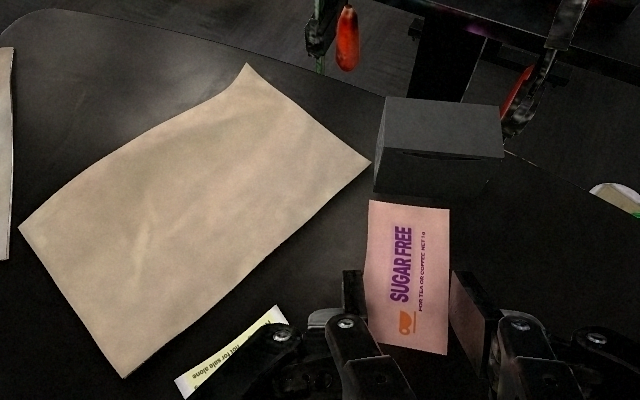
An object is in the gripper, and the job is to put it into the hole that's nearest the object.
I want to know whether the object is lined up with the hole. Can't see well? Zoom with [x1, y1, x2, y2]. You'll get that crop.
[300, 70, 620, 390]
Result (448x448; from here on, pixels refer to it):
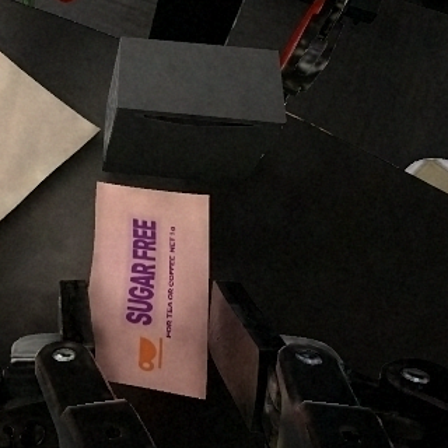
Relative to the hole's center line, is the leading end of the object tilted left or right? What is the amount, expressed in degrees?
2° right
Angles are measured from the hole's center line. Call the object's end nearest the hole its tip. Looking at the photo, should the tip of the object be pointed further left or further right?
It should be pointed further left.
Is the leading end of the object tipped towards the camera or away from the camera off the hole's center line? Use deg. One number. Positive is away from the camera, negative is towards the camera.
-1
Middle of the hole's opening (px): x=197, y=122
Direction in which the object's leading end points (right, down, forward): [0.13, -0.88, 0.45]
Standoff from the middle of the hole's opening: 26.8 mm
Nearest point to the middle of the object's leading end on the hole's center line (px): x=198, y=192
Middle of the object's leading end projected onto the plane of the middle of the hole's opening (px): x=153, y=119
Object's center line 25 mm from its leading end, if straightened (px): x=151, y=262
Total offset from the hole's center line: 14.7 mm
